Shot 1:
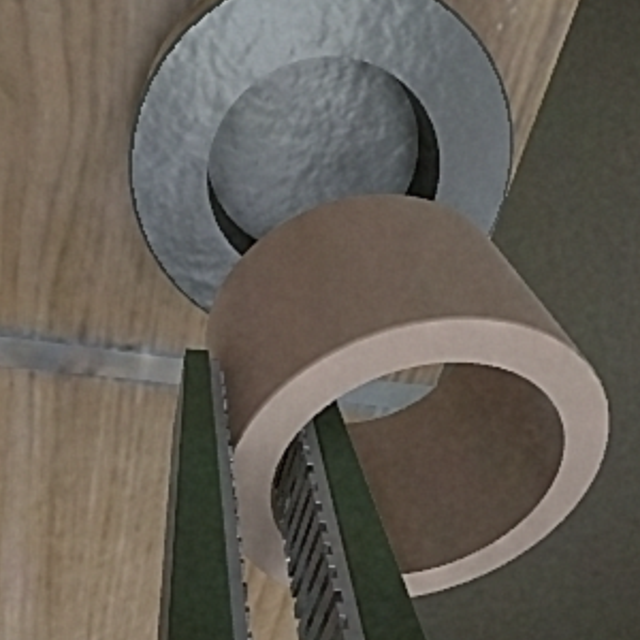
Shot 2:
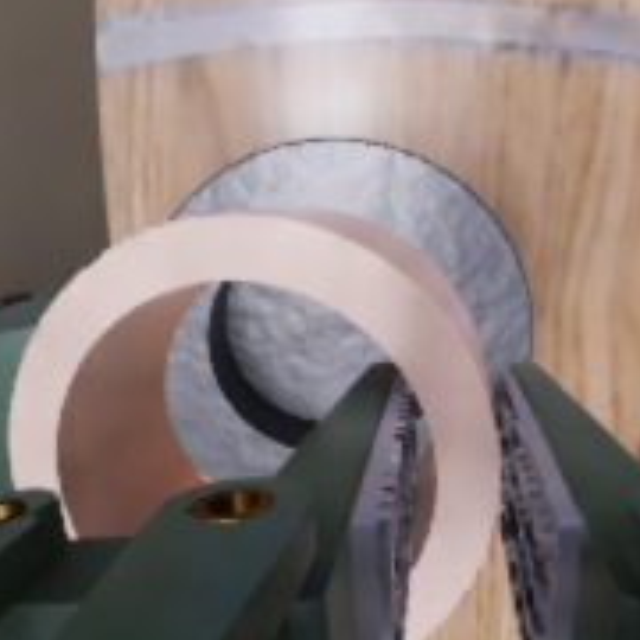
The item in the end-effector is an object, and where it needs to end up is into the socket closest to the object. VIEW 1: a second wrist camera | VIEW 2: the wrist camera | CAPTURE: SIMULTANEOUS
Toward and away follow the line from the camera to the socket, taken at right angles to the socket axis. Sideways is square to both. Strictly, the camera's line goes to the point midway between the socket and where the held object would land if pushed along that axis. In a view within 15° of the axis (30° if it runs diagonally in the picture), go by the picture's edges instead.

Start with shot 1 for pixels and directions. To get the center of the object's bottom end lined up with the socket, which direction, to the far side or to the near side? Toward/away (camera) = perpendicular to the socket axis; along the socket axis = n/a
near side
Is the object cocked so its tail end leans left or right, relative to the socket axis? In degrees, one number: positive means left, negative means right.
-1
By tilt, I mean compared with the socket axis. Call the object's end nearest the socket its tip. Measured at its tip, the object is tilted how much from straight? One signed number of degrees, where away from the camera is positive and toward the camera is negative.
-6°
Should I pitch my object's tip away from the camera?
Yes.
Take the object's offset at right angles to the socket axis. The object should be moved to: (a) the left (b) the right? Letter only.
b
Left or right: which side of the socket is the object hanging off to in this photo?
left
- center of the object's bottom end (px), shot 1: [360, 335]
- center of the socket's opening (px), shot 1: [324, 179]
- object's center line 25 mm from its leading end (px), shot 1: [386, 399]
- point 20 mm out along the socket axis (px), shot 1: [333, 199]
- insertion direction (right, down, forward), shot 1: [-0.10, -0.50, 0.86]
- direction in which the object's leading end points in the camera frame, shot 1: [-0.15, -0.57, 0.81]
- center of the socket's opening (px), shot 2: [329, 342]
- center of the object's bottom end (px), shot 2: [297, 393]
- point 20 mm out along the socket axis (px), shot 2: [324, 359]
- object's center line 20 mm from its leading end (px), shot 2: [277, 422]
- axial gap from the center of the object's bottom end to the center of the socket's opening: 86.0 mm
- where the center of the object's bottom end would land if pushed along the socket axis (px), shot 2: [329, 305]
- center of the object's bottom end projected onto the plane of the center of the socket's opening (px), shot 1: [315, 213]
